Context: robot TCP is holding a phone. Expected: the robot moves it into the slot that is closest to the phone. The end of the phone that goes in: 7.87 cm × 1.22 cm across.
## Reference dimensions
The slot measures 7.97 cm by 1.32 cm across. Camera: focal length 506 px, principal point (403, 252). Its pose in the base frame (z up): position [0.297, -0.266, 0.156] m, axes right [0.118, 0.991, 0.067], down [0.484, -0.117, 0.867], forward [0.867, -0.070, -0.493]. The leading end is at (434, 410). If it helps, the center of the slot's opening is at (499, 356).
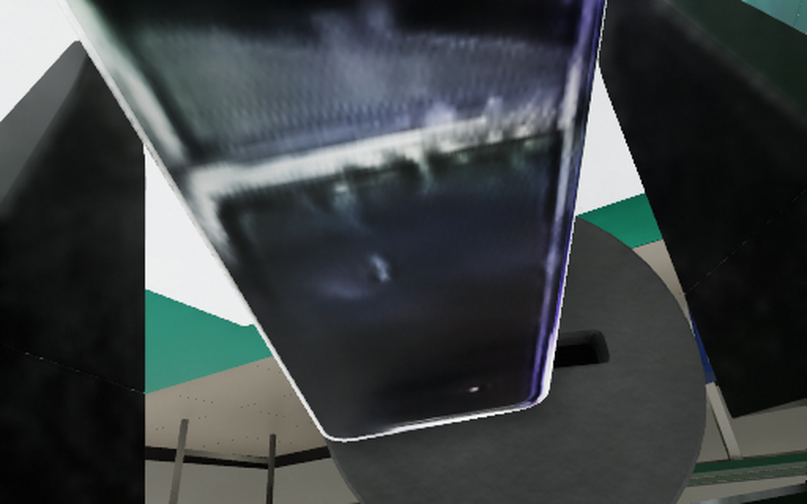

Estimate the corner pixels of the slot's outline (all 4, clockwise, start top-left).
(395, 350), (602, 328), (611, 362), (397, 384)

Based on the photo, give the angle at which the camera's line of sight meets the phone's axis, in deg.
26°

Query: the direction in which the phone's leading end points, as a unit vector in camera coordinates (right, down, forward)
[0.14, 0.68, 0.72]

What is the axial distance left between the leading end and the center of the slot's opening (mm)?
4.8 mm

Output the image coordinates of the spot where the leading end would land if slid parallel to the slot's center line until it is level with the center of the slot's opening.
(435, 413)

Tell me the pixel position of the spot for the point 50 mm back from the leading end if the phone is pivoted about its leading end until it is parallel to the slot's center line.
(422, 371)

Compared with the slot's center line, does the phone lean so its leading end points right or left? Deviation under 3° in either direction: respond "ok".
ok

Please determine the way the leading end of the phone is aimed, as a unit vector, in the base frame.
[0.97, 0.01, 0.24]

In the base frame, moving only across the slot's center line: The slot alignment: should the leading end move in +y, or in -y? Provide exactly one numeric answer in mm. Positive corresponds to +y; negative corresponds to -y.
26.4

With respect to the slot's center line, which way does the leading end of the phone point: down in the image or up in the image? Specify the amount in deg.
down, 14°

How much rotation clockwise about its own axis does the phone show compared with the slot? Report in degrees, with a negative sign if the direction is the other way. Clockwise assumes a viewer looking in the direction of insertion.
-5

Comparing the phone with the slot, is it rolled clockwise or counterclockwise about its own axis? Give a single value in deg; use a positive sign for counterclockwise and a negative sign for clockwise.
5

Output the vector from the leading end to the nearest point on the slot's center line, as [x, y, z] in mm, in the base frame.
[0.0, 26.4, -18.9]

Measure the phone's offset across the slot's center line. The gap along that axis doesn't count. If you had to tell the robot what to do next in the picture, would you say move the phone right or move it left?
I'd say move it right.

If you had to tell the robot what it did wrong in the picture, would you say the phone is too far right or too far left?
I'd say it's too far left.

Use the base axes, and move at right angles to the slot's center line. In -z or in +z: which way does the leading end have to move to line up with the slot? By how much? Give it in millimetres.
-z, 18.9 mm

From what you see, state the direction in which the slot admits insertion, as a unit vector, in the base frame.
[1.00, 0.00, 0.00]

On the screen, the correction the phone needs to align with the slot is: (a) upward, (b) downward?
(a) upward

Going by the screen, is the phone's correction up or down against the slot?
The correction is up on the screen.

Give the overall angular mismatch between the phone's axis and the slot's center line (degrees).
14°
